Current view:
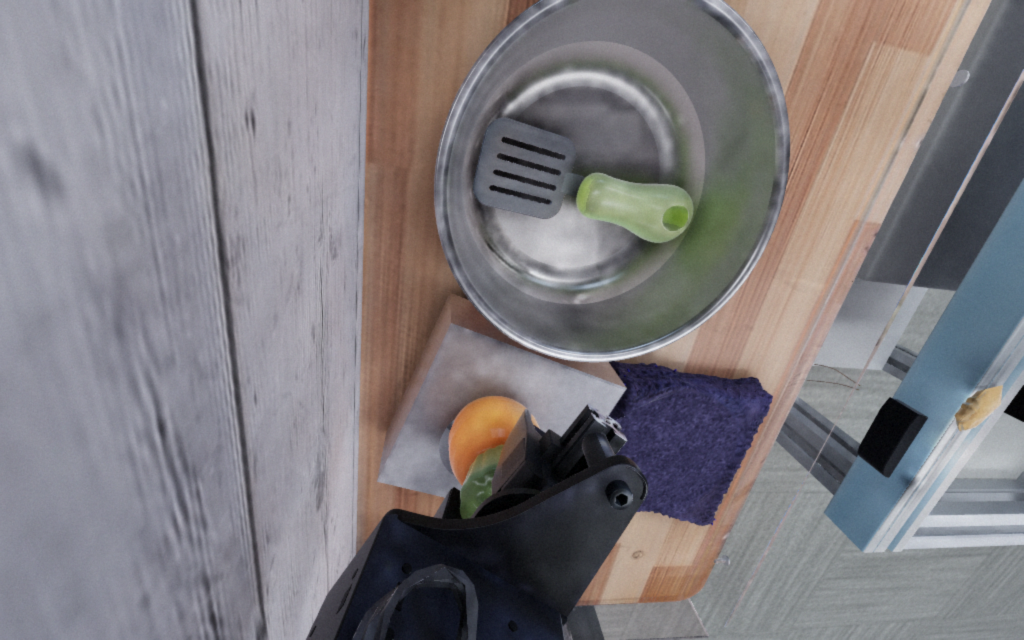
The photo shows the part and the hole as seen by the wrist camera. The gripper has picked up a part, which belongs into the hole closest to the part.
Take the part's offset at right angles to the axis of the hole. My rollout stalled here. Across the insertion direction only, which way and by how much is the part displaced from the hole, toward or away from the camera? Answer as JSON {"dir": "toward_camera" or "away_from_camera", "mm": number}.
{"dir": "toward_camera", "mm": 9}

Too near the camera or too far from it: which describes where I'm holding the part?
Too near the camera.

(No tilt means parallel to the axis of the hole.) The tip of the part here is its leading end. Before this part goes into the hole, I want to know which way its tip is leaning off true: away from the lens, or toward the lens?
Away from the lens

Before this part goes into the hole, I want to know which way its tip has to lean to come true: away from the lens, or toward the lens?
Toward the lens

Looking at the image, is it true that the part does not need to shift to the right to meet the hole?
Yes

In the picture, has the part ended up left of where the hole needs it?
No
